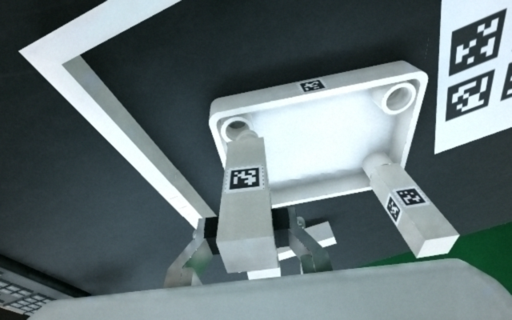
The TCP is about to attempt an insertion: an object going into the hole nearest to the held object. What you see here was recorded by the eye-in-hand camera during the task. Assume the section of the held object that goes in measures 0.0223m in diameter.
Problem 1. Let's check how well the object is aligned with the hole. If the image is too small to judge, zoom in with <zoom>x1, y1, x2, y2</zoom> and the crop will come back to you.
<zoom>190, 100, 300, 210</zoom>
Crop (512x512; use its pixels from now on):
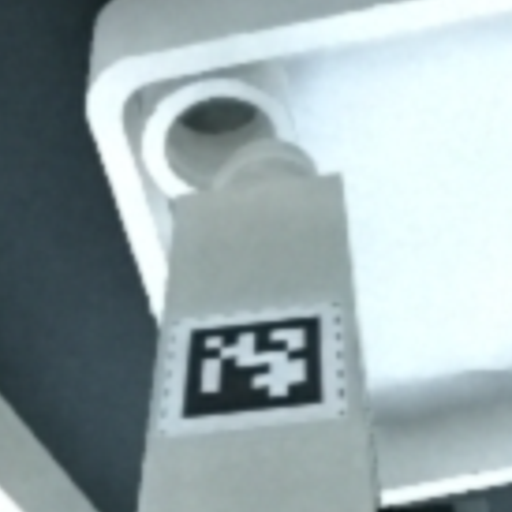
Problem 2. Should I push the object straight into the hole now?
Not yet. Tilt the object's tail end 4 degrees to the right and 3 degrees away from the viewer, pivoting on its leading end. Shift the object 0.94 cm to the left and 0.08 cm toward the viewer. Then push it straight in.
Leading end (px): [270, 179]
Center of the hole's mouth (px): [222, 147]
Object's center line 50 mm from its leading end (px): [271, 331]
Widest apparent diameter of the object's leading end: 99 px
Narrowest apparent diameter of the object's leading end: 84 px
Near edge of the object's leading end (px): [267, 136]
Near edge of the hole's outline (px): [216, 97]
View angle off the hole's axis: 32 degrees
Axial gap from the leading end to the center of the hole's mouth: 1.26 cm
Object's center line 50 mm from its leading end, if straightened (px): [291, 341]
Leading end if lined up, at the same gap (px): [224, 180]
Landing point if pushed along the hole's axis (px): [266, 147]
